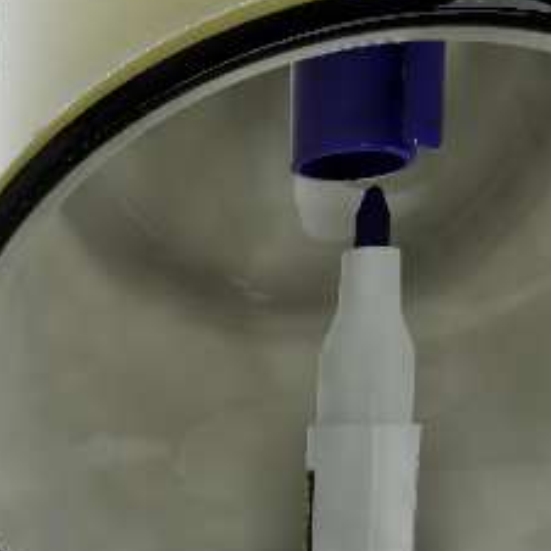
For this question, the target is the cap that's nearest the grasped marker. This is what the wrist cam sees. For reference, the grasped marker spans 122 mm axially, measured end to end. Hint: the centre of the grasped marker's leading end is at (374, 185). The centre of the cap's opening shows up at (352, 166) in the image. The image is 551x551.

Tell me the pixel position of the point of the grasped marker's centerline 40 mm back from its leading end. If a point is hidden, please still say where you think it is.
(359, 513)

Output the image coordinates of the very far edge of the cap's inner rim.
(352, 179)

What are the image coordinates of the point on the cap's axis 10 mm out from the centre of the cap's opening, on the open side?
(350, 254)

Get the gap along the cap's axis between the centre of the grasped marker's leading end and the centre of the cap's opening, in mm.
2.4 mm

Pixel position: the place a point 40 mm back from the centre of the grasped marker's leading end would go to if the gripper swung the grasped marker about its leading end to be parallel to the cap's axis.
(364, 513)

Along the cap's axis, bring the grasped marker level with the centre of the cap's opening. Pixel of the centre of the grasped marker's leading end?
(375, 164)
